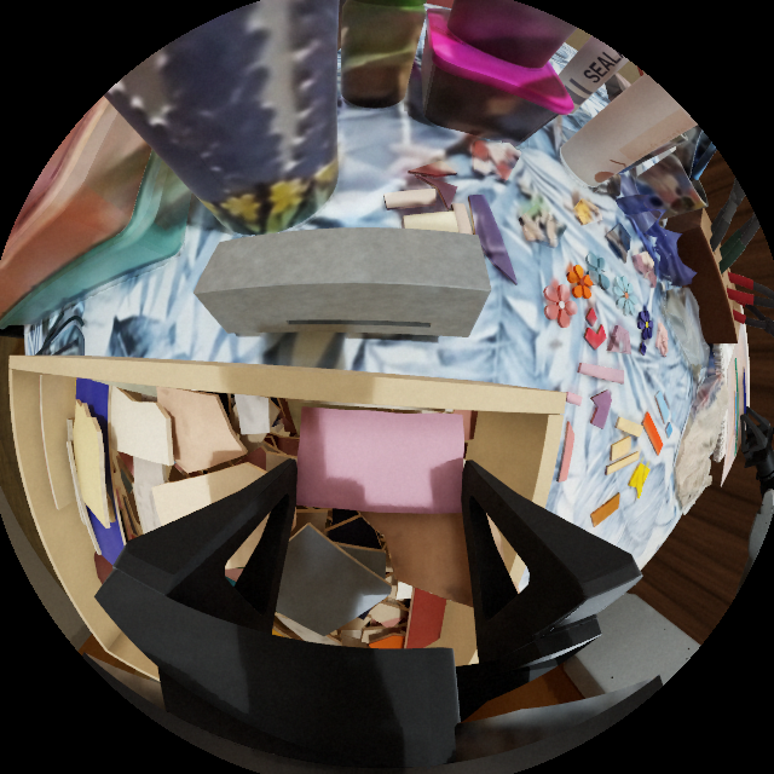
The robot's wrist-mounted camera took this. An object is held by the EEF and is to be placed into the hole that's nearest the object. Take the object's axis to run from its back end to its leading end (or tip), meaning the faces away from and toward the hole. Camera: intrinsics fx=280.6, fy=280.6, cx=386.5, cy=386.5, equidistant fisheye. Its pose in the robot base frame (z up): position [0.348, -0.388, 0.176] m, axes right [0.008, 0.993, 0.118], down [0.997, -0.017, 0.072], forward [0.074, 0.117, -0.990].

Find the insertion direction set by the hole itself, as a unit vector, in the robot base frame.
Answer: [-0.90, 0.10, -0.42]
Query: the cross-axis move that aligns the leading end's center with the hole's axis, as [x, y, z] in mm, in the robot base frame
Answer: [-1.6, -14.2, 0.0]
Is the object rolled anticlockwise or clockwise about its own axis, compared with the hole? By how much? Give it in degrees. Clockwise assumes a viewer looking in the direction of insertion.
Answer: clockwise, 1.1°
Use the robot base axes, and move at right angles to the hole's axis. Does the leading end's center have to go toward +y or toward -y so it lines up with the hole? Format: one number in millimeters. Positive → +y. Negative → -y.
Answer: -14
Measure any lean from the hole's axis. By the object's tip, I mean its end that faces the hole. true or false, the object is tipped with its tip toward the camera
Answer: true
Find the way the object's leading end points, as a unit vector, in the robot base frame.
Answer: [-0.96, 0.08, -0.27]
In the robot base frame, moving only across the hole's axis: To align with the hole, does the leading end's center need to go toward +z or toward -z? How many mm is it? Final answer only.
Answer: 0 mm
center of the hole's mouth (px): [356, 322]
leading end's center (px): [381, 410]
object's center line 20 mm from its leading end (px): [380, 458]
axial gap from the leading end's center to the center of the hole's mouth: 42 mm
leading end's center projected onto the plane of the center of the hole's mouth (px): [386, 325]
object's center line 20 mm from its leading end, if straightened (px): [379, 458]
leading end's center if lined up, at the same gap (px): [347, 407]
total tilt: 9.2°
